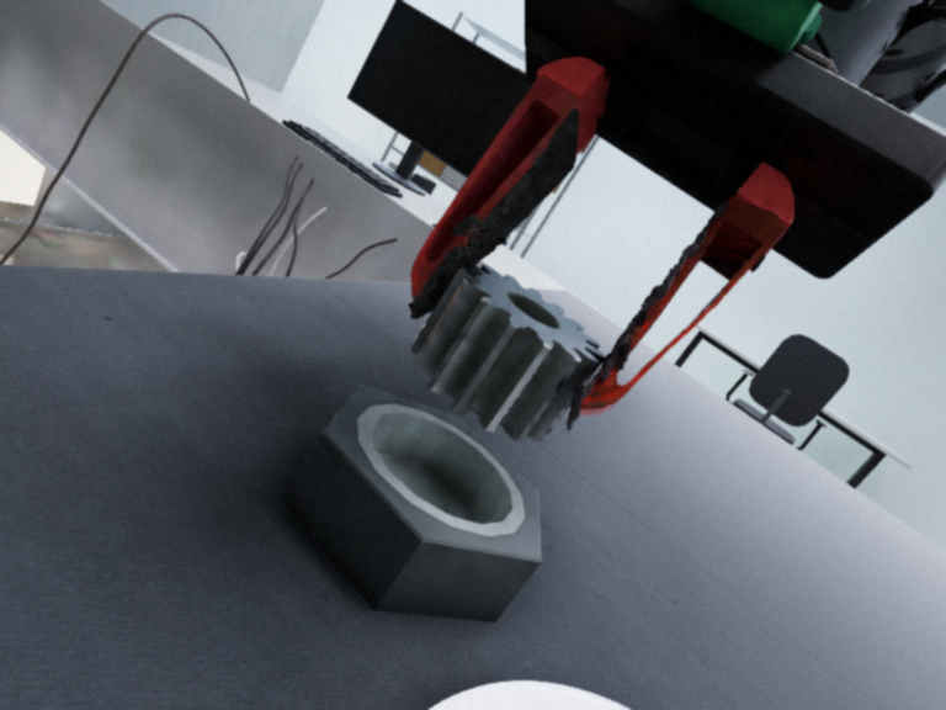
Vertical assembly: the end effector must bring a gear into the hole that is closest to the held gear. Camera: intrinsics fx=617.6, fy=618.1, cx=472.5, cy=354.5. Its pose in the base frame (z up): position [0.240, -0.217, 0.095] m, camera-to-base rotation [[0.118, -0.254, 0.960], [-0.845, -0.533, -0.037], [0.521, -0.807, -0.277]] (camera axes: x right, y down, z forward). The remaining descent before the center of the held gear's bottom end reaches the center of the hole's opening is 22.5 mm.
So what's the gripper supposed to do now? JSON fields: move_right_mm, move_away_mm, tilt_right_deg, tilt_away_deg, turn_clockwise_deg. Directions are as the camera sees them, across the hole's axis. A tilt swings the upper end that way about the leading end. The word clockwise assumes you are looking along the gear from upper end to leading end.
{"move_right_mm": 2.9, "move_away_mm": -3.3, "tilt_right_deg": 0, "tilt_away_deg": 4, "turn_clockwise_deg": 0}
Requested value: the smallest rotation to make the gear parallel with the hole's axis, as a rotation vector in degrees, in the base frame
[0, 4, 0]
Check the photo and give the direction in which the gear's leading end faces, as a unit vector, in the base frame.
[0.07, 0.00, -1.00]
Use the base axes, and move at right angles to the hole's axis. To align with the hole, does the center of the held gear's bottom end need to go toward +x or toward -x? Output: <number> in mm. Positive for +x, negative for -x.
-3.6
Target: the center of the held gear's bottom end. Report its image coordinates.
[481, 387]
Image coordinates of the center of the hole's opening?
[443, 464]
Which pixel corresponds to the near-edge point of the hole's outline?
[421, 499]
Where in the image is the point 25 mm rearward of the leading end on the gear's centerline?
[533, 310]
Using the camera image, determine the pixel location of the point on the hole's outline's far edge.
[461, 436]
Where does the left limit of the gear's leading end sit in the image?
[414, 342]
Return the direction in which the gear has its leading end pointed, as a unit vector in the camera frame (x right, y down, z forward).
[-0.51, 0.79, 0.34]
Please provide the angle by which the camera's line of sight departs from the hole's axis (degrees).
64.1°
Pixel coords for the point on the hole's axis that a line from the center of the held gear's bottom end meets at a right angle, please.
[488, 397]
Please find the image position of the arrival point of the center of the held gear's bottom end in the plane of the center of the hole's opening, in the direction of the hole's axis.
[437, 453]
